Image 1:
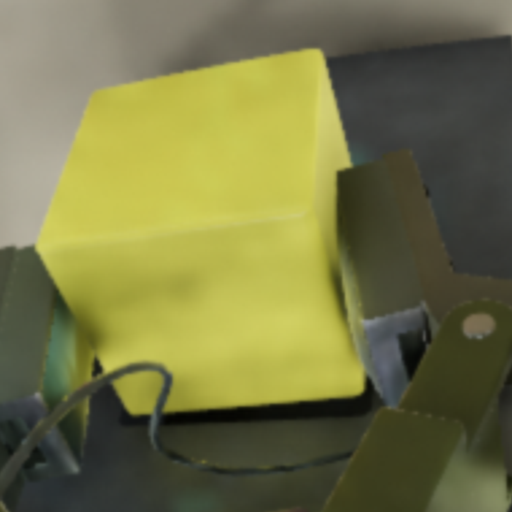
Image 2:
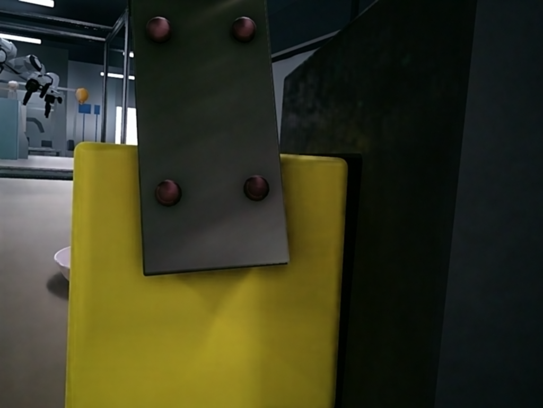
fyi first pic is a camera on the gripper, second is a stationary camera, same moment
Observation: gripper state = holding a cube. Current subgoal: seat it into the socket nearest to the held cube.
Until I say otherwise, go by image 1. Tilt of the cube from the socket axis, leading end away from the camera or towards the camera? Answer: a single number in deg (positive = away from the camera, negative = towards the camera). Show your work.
If it were straight, the cube would be seen about 46° from end-on
It's seen about 46° from end-on
Its tail end leans 46 - 46 = 0°
Final answer: 0
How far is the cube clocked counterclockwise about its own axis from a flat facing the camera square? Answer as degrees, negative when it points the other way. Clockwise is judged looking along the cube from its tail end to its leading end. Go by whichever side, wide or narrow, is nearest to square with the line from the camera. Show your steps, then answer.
Across its leading end, its midline runs from (148, 332) to (367, 306)
Square to the camera, that would run from (148, 361) to (360, 278)
So it's rolled about 21° clockwise
Final answer: -21
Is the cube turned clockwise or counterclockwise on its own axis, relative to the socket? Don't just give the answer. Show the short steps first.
Across its leading end, its midline runs from (148, 332) to (367, 306)
Matched to the socket, that would run from (149, 327) to (367, 311)
So it's rolled about 3° counterclockwise
Final answer: counterclockwise
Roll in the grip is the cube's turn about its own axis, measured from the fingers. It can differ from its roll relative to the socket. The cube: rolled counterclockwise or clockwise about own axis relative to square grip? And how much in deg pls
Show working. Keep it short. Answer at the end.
Across its leading end, its midline runs from (148, 332) to (367, 306)
Square in the fingers, that would run from (146, 346) to (366, 292)
So it's rolled about 10° clockwise
Final answer: 10° clockwise
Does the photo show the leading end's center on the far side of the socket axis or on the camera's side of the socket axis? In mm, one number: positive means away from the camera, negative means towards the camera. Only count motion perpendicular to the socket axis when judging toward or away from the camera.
0.4
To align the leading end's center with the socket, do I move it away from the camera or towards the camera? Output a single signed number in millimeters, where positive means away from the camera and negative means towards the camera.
-0.4
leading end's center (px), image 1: (254, 319)
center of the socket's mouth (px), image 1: (257, 322)
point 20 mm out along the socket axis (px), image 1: (231, 255)
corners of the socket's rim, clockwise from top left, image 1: (167, 247), (386, 225), (371, 415), (116, 427)
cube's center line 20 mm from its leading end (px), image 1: (228, 253)
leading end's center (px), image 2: (312, 265)
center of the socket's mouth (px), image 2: (314, 264)
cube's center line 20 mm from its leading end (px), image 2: (229, 263)
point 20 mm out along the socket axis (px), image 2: (231, 261)
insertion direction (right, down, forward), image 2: [0.98, 0.05, 0.17]
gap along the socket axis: 0.5 mm
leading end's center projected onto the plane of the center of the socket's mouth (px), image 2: (314, 265)
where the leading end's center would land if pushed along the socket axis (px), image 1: (255, 321)
